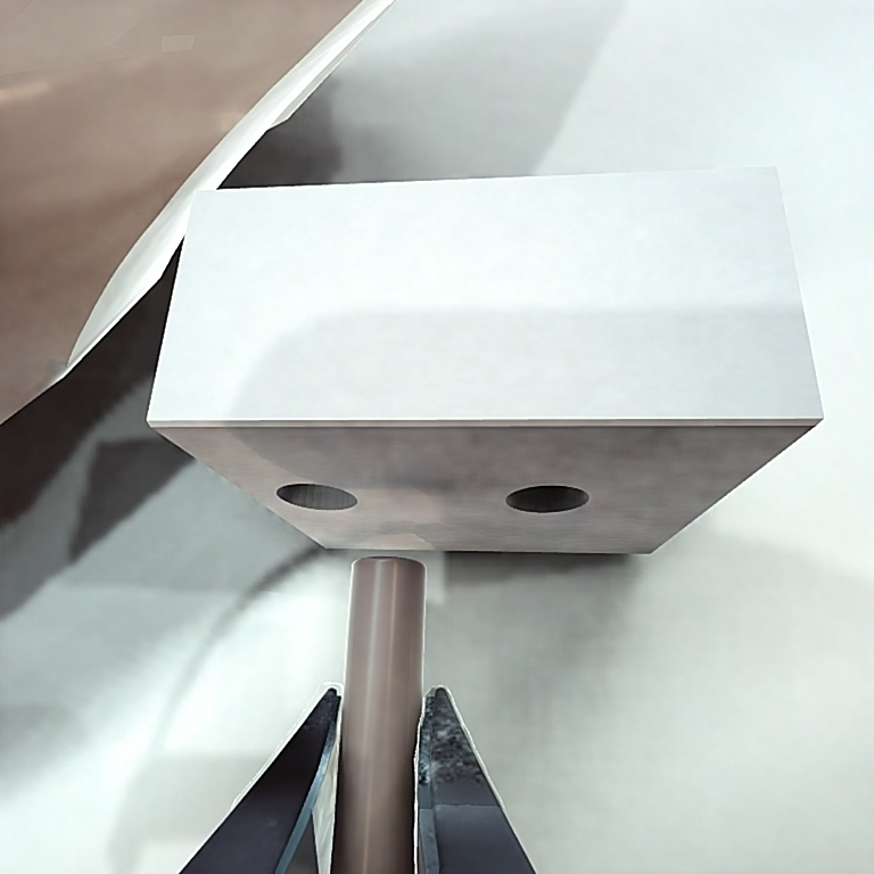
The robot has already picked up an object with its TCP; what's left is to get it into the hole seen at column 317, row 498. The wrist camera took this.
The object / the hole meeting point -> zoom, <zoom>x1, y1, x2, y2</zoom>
<zoom>110, 330, 650, 870</zoom>
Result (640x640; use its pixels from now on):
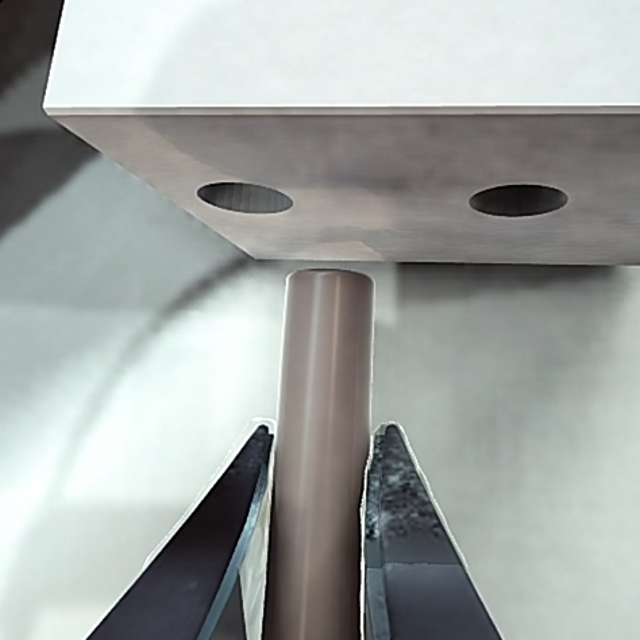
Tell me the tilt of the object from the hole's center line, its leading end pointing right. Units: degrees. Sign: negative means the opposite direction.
-1
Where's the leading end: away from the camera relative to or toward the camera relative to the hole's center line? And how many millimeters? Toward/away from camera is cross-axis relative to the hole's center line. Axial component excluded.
Toward, 6 mm
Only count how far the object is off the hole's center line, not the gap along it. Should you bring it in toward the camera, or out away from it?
Out away from it
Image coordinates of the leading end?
(331, 277)
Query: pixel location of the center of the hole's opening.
(245, 199)
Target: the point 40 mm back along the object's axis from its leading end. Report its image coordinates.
(314, 616)
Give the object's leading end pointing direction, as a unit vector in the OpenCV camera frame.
[0.02, -0.94, 0.34]
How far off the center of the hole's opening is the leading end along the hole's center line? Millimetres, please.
12 mm
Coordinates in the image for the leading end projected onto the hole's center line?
(237, 278)
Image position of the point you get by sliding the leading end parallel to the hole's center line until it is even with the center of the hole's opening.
(336, 195)
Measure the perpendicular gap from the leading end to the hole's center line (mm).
14 mm
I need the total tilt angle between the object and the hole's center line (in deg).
1 degree
